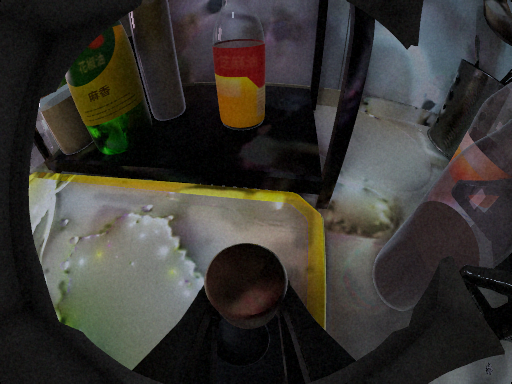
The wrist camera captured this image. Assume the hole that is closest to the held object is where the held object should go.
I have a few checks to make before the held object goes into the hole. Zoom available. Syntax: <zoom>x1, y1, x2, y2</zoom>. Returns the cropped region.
<zoom>140, 164, 360, 384</zoom>
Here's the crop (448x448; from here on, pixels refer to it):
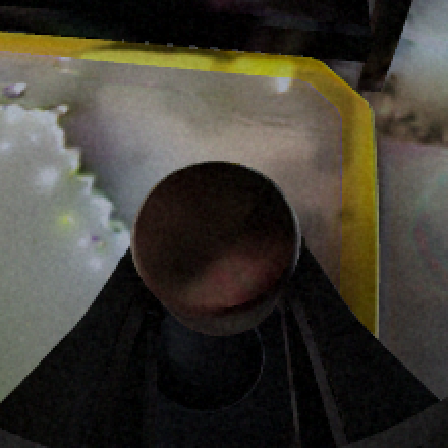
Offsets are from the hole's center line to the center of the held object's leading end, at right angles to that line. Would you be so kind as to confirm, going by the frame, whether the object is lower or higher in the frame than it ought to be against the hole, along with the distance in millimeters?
Higher, 21.8 mm
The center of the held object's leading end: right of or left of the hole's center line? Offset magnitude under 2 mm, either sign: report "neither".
Right
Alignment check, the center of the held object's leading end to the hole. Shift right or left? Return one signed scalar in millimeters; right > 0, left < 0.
-5.6
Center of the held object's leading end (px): [220, 276]
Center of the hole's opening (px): [200, 354]
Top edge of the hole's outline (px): [201, 296]
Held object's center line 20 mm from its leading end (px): [218, 257]
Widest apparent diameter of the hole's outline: 127 px
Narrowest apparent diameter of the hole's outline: 117 px
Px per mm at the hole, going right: 3.7
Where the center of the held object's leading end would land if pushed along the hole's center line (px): [221, 281]
